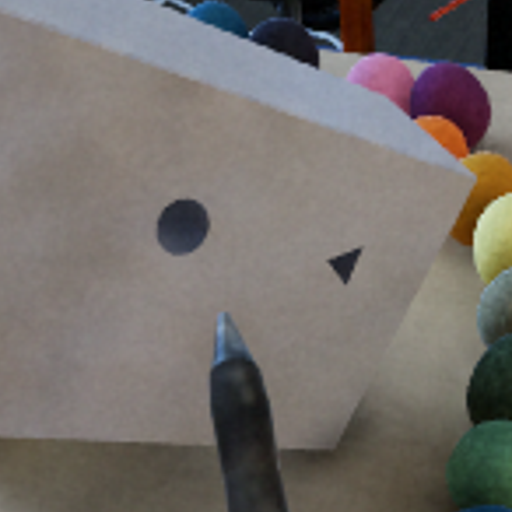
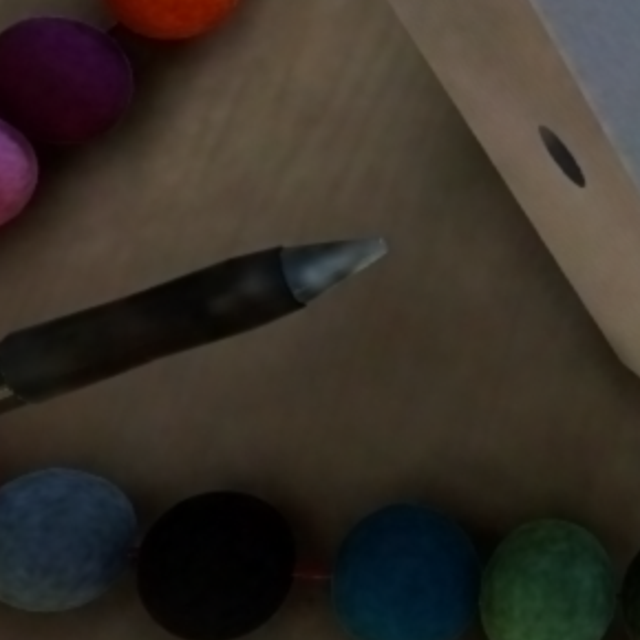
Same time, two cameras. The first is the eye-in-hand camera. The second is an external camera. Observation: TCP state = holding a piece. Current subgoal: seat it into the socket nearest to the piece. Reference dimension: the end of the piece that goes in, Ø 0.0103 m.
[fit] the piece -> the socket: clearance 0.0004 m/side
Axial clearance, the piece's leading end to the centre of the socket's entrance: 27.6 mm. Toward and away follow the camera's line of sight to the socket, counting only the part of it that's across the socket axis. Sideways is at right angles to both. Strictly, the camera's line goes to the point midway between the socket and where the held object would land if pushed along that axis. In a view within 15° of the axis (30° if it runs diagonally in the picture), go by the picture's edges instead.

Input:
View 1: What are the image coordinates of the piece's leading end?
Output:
(223, 316)
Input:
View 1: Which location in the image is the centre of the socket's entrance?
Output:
(183, 227)
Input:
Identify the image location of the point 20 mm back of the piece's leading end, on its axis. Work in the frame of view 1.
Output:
(241, 408)
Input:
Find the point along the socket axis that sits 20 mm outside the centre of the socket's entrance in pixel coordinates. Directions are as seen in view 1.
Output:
(227, 284)
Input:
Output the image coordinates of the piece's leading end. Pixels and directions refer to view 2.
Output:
(384, 244)
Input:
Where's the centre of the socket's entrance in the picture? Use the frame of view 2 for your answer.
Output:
(561, 156)
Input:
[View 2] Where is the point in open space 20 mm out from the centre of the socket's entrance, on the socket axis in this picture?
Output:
(449, 236)
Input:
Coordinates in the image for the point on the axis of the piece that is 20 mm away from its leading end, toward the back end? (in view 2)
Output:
(244, 294)
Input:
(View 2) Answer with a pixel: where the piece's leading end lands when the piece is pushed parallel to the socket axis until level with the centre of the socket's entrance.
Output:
(543, 133)
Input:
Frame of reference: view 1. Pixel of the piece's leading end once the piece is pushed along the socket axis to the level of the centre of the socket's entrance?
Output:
(162, 234)
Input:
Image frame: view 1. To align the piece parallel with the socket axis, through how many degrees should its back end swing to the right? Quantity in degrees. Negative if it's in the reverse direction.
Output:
21
